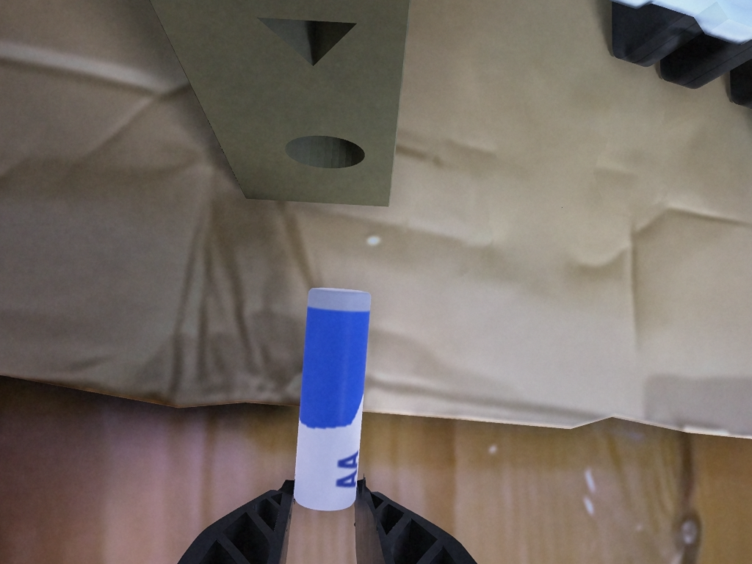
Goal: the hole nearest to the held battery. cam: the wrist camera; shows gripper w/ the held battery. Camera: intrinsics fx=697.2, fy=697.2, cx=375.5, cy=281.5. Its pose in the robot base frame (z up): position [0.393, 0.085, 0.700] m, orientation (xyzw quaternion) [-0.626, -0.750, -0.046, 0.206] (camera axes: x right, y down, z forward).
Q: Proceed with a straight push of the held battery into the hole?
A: No. Swing the held battery's back end 15° toward the viewer, pivoting on its leading end. Move the held battery 5.6 mm to the left and 10.4 mm toward the viewer. Then guide it straight in.
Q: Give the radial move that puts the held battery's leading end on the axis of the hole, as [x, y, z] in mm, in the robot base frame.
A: [0.7, -8.4, 8.4]
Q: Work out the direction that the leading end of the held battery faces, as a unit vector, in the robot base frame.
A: [-0.96, -0.15, 0.24]
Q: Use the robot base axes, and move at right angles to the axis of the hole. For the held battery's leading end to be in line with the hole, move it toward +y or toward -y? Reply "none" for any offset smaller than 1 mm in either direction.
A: -y
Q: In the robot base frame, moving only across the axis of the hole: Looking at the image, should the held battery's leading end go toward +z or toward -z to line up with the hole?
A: +z
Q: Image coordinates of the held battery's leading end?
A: [340, 289]
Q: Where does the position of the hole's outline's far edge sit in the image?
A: [324, 168]
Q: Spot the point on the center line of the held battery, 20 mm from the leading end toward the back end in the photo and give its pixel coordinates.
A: [333, 376]
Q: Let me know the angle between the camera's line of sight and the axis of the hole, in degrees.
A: 67°
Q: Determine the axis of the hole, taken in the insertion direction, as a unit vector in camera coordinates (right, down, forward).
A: [0.05, -0.97, 0.22]
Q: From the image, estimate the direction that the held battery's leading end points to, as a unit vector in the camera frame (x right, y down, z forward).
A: [0.08, -1.00, -0.03]
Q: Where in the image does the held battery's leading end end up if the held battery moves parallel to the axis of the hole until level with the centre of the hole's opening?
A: [348, 172]
